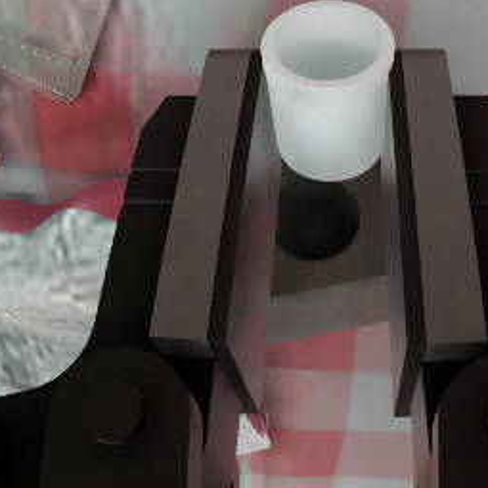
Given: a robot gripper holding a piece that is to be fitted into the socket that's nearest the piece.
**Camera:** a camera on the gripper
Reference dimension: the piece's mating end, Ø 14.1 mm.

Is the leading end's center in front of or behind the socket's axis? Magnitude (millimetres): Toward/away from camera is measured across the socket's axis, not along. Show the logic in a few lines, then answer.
Leading end at (331, 141), socket at (314, 217)
Gap along the axis ≈ 27.3 mm
Pushed straight in, it lands at (337, 227)
Its miss has a component of 13.1 px toward the viewer
Scale that way ≈ 5.48 px/mm
Offset = 13.1 / 5.48 = 2.4 mm
=> In front, 2.4 mm
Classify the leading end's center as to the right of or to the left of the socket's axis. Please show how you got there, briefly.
Leading end at (331, 141), socket at (314, 217)
Gap along the axis ≈ 27.3 mm
Pushed straight in, it lands at (337, 227)
Its miss has a component of 21.9 px to the right
Scale that way ≈ 6.04 px/mm
Offset = 21.9 / 6.04 = 3.6 mm
=> Right
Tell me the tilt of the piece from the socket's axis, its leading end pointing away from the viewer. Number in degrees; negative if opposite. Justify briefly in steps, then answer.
If it were straight, the piece would be seen about 32° from end-on
It's seen about 39° from end-on
Its rear end leans 39 - 32 = 7° away from the viewer, so its leading end points toward the viewer
=> -7
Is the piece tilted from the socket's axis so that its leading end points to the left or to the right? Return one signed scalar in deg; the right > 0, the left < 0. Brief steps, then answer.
Leading end at (331, 141)
10 mm back along its center line: (329, 87)
If it were straight, that would be at (328, 96)
The difference has a component of 2.1 px to the right
At about 8.57 px/mm, that's 2.1 / 8.57 = 0.2 mm
Its rear end leans asin(0.2 / 10) = 1° that way, so its leading end points to the left
=> -1
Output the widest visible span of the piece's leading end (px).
108 px
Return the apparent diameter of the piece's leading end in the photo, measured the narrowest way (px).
84 px
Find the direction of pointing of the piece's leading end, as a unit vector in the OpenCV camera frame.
[-0.01, 0.61, 0.79]
